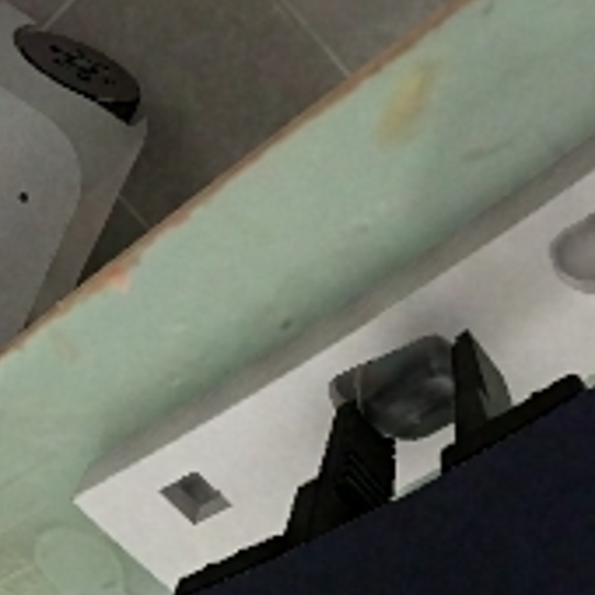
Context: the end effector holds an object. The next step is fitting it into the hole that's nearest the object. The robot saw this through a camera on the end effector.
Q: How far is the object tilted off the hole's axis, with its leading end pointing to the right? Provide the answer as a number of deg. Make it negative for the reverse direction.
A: -5
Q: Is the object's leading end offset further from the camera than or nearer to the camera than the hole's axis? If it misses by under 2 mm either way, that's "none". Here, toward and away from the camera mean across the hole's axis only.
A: nearer
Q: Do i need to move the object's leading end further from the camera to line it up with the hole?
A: yes
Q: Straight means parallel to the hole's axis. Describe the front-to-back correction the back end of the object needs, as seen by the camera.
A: Leaning toward the camera
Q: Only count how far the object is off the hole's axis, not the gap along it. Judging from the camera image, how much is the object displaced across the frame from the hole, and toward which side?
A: 7.1 mm toward the right
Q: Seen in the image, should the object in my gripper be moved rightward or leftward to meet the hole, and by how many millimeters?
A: Leftward, 7.1 mm
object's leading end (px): (411, 372)
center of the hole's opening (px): (383, 392)
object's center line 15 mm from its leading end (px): (418, 410)
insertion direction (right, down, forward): [0.03, -0.24, 0.97]
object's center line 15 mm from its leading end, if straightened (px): (412, 405)
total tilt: 8°
